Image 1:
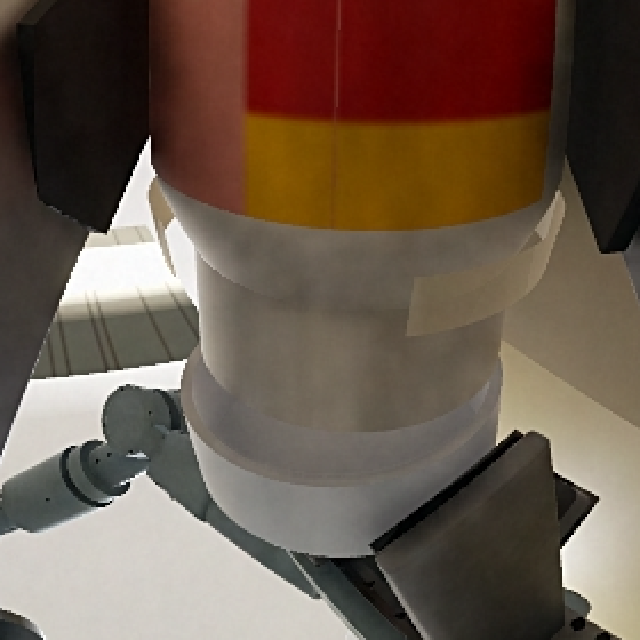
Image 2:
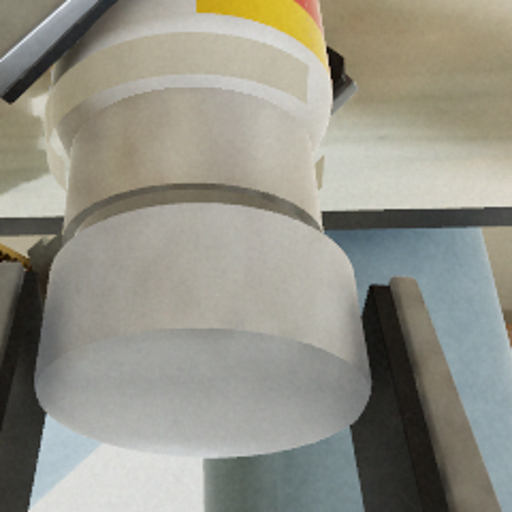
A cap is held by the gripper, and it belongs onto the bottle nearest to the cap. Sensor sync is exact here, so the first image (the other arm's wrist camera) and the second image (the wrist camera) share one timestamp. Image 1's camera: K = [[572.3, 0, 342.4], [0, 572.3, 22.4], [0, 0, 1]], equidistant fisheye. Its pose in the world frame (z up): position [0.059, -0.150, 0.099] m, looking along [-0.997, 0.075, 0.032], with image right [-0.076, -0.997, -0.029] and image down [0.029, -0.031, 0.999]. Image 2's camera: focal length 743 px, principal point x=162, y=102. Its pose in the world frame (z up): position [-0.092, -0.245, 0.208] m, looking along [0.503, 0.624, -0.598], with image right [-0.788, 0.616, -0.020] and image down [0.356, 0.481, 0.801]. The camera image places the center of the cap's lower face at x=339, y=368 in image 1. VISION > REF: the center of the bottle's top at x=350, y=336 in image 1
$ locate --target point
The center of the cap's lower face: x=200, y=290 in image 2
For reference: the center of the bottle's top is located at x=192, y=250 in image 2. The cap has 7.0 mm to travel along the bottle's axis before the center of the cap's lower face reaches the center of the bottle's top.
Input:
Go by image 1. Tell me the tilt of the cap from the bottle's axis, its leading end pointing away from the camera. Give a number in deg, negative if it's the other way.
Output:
-3.1

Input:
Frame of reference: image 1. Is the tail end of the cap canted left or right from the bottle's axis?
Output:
Right

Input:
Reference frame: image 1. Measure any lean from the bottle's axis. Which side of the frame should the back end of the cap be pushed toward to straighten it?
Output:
Left

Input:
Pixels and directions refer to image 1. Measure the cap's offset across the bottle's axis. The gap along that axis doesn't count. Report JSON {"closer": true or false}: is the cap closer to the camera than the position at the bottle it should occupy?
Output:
{"closer": false}

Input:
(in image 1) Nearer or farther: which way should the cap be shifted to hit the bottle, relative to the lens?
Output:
Nearer
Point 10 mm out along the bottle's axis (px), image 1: x=348, y=384
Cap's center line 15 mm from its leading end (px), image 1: x=345, y=429
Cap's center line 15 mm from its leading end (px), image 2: x=201, y=375
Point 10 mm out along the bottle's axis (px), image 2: x=192, y=304
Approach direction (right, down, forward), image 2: [0.02, -0.80, 0.60]
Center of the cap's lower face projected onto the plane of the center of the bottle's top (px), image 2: x=200, y=252
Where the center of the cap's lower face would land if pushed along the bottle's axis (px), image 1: x=340, y=333

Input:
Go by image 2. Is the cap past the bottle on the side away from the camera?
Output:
Yes

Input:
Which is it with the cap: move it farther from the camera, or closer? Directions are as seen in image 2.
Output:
Move it closer to the camera, 1 mm.

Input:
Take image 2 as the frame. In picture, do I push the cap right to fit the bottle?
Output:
No

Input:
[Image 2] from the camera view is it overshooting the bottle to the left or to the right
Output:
to the right
